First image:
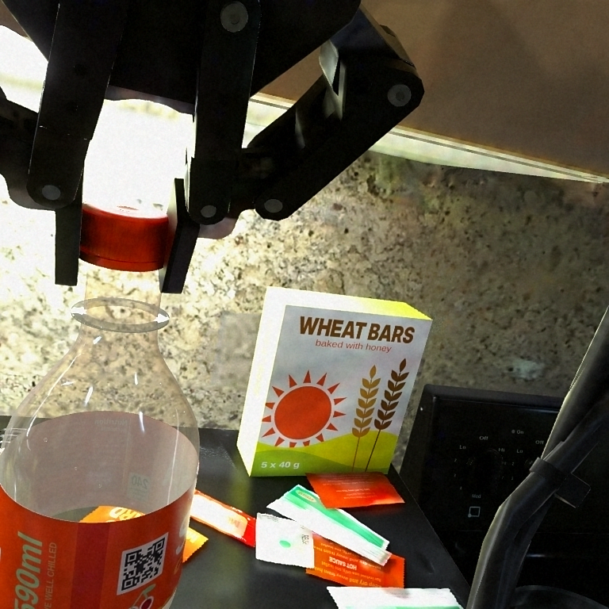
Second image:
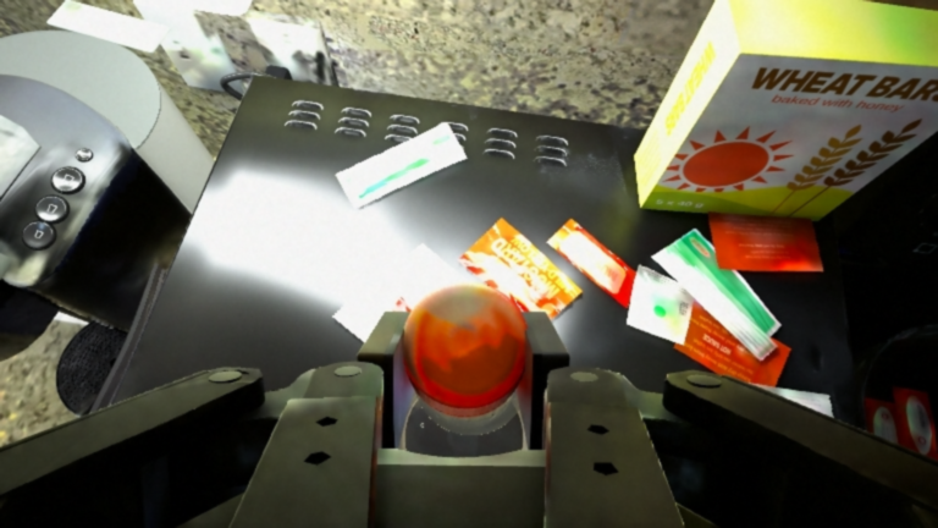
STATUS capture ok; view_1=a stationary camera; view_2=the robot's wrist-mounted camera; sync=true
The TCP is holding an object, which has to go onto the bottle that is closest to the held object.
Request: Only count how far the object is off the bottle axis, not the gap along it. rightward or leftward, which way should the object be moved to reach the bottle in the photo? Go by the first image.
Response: rightward
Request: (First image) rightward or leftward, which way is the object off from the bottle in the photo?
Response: leftward
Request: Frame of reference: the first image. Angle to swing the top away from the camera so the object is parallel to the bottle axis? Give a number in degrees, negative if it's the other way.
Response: +3
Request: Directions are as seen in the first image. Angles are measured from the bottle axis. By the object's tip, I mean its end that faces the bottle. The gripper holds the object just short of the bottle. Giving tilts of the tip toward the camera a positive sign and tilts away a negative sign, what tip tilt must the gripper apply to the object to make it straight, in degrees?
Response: +3°
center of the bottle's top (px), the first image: [121, 311]
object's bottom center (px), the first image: [121, 257]
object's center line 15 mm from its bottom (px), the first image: [126, 214]
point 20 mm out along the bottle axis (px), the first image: [127, 256]
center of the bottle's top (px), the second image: [471, 374]
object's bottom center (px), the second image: [465, 356]
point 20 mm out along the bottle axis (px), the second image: [472, 356]
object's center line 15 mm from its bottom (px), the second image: [465, 343]
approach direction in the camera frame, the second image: [-0.02, 0.41, 0.91]
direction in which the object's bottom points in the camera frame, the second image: [-0.02, 0.36, 0.93]
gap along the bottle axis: 19 mm
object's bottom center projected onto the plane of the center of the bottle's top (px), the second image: [464, 373]
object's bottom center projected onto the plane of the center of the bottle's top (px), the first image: [116, 310]
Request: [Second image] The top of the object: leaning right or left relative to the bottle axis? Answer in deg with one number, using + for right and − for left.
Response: 0
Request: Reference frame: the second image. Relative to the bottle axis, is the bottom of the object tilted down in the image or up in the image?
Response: up
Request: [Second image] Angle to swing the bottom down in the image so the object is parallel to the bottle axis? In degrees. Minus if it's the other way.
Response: +3
